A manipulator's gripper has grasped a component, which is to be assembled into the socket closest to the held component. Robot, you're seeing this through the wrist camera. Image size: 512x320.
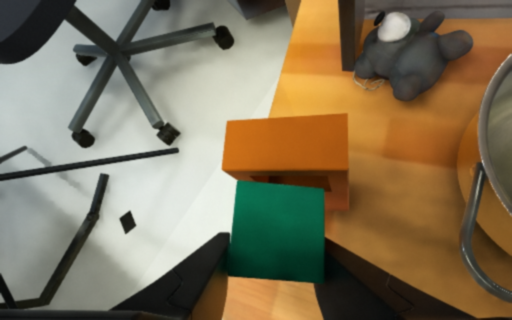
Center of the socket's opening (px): (293, 184)
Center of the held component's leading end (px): (274, 193)
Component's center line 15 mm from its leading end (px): (272, 234)
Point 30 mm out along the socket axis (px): (290, 257)
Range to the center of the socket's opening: 12.6 cm
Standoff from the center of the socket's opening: 0.007 m
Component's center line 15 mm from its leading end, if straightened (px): (272, 234)
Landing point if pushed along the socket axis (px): (275, 174)
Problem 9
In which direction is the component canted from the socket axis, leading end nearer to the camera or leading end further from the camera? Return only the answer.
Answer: Further
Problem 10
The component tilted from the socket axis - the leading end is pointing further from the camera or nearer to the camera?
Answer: Further
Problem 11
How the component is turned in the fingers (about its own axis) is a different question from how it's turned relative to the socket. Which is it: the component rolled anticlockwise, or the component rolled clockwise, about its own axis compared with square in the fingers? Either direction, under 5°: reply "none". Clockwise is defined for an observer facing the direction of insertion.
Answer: none
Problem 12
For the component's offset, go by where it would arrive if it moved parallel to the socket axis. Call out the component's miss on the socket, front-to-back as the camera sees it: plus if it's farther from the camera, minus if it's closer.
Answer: -16 mm
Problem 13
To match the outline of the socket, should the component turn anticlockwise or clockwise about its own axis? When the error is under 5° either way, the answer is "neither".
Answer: Anticlockwise
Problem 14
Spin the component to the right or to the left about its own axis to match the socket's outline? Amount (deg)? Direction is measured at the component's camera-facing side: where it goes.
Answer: 22° left
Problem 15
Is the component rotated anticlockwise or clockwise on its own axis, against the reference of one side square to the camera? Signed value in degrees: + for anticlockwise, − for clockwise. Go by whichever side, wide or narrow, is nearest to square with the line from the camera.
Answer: -8
